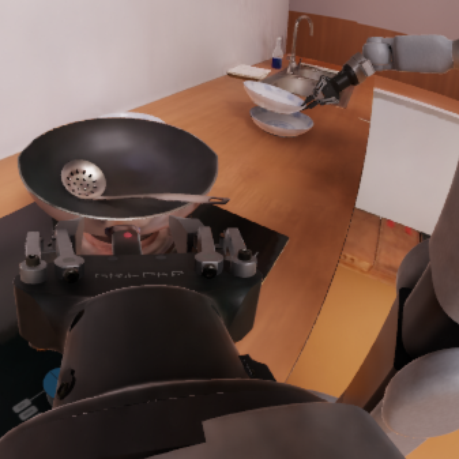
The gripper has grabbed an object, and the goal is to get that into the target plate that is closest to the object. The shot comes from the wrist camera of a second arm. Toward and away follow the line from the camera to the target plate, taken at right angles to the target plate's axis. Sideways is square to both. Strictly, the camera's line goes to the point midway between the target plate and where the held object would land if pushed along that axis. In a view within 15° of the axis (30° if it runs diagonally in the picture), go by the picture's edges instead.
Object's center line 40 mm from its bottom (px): x=275, y=93
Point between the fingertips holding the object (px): x=298, y=110
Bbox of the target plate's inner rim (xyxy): [250, 105, 312, 129]
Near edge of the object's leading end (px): x=270, y=111
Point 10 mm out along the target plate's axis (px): x=282, y=113
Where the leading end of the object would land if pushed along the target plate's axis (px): x=270, y=113

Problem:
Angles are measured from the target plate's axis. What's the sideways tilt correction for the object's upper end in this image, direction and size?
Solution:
Left, 9.4°

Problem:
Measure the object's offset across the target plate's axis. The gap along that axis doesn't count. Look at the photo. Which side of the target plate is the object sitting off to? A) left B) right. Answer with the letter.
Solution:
A

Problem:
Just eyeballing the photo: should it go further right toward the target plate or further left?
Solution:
It should go further right.
